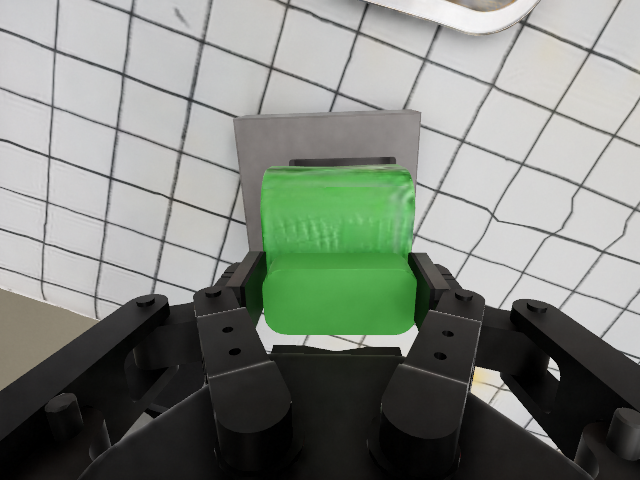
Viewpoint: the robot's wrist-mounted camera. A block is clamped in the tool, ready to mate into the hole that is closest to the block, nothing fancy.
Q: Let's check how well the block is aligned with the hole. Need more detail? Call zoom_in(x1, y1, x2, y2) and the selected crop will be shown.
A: zoom_in(170, 100, 450, 380)
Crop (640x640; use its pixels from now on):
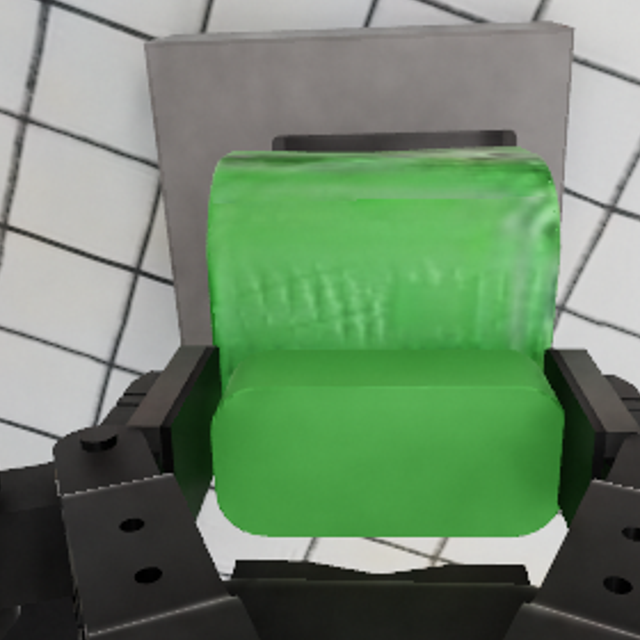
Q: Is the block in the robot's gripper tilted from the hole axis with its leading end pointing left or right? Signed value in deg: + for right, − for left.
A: -1
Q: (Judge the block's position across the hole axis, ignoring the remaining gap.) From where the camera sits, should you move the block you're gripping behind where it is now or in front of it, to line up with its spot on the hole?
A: Behind
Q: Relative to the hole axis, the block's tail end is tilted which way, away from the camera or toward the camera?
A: Toward
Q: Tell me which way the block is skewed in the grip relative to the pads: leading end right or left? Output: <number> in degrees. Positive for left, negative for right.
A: 1
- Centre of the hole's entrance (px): x=394, y=249
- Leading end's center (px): x=376, y=290
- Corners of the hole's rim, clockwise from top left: x=269, y=136, x=518, y=129, x=507, y=352, x=284, y=355
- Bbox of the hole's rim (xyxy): [269, 129, 518, 355]
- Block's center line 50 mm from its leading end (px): x=377, y=369
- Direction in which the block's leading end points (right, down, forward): [0.03, -0.30, 0.95]
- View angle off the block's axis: 15°
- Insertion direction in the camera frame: [0.05, -0.39, 0.92]
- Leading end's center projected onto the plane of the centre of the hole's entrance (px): x=377, y=223
